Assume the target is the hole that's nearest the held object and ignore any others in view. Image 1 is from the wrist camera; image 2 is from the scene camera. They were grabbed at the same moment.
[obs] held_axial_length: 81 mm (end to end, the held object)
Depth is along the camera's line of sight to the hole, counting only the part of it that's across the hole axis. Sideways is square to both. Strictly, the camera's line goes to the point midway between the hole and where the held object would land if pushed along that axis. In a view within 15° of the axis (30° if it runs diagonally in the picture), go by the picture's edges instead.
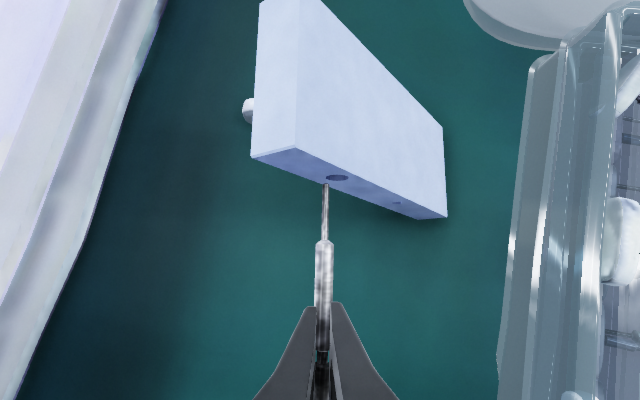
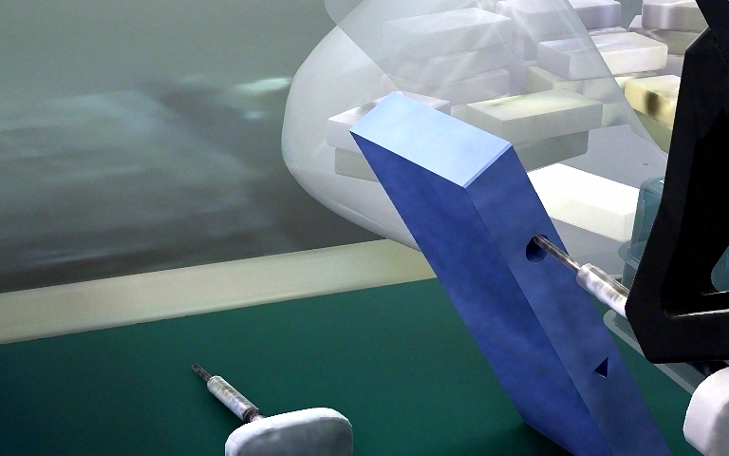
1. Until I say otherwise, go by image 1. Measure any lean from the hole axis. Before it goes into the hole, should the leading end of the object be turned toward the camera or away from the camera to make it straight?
away
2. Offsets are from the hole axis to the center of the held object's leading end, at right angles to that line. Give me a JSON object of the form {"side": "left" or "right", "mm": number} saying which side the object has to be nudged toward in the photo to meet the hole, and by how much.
{"side": "right", "mm": 3.6}
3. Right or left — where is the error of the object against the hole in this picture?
Left
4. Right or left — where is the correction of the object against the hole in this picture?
Right
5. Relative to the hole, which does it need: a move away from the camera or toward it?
away
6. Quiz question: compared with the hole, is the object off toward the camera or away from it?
Toward it
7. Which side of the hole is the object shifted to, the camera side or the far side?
The camera side, 4.6 mm.
